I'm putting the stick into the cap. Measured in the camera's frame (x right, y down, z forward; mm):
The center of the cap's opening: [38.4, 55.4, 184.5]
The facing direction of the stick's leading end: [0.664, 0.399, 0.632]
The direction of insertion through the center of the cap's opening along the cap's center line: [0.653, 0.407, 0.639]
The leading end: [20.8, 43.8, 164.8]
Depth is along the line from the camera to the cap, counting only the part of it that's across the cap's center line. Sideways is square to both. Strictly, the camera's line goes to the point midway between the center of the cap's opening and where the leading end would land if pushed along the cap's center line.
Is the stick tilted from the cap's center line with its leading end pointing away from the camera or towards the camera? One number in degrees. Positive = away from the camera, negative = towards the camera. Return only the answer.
-0.7

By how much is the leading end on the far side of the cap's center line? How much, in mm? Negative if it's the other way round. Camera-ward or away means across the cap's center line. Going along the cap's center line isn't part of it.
-2

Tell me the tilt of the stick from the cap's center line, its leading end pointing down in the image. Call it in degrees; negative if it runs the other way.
-0.6
